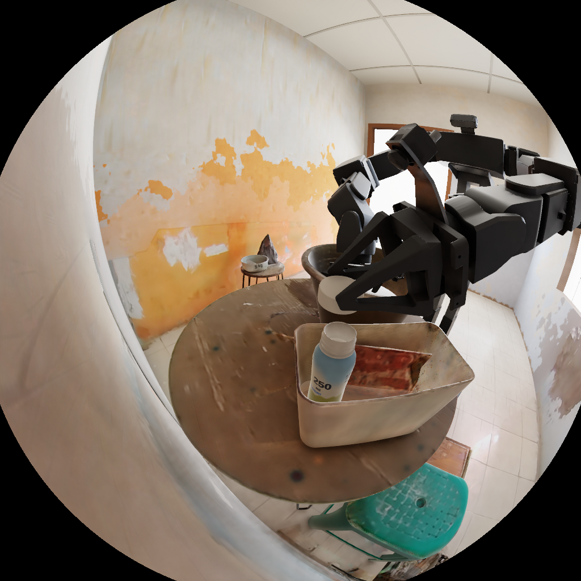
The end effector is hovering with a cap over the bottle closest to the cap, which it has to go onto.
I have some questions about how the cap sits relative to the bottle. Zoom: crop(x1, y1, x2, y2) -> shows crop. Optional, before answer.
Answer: crop(280, 260, 390, 370)
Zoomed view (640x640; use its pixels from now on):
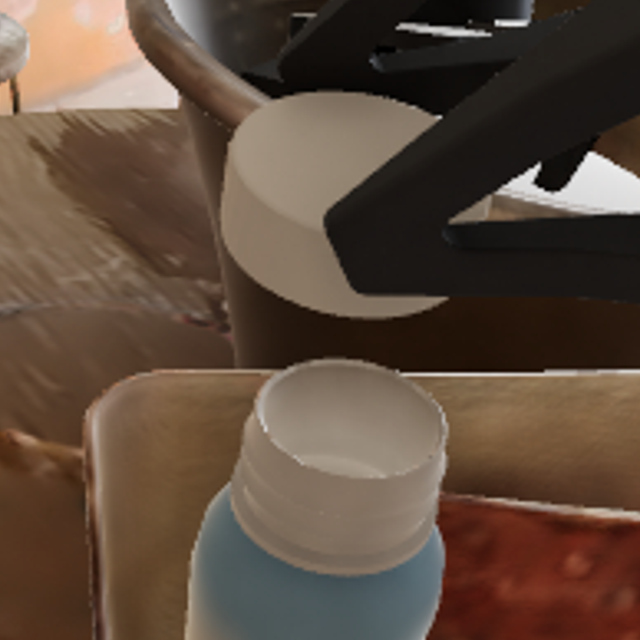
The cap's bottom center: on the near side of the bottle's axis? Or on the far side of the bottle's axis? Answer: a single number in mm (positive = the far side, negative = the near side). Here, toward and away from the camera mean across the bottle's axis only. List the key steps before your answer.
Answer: Bottom at (348, 232), bottle at (352, 415)
Gap along the axis ≈ 37.3 mm
Pushed straight on, it lands at (315, 416)
Its miss has a component of 7.9 px to the near side
Scale that way ≈ 3.52 px/mm
Offset = 7.9 / 3.52 = 2.2 mm
So: -2.2
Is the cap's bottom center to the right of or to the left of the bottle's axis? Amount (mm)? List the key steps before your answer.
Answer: Bottom at (348, 232), bottle at (352, 415)
Gap along the axis ≈ 37.3 mm
Pushed straight on, it lands at (315, 416)
Its miss has a component of 35.7 px left
Scale that way ≈ 5.7 px/mm
Offset = 35.7 / 5.7 = 6.3 mm
So: 6.3 mm left
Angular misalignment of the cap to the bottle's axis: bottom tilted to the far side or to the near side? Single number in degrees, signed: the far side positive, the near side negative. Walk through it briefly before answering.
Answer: Bottom at (348, 232)
10 mm back along its center line: (358, 180)
If it were straight, that would be at (357, 176)
The difference has a component of 3.7 px to the near side
At about 2.97 px/mm, that's 3.7 / 2.97 = 1.2 mm
Its rear end leans asin(1.2 / 10) = 7° that way, so its bottom points to the far side
So: 7
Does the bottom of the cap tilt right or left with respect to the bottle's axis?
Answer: Left
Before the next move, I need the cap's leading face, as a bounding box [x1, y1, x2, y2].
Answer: [219, 158, 472, 318]
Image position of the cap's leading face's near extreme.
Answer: (330, 314)
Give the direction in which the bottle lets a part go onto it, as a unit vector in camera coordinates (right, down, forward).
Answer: [-0.03, 0.88, 0.48]
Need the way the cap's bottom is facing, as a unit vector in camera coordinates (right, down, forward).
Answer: [-0.02, 0.81, 0.58]
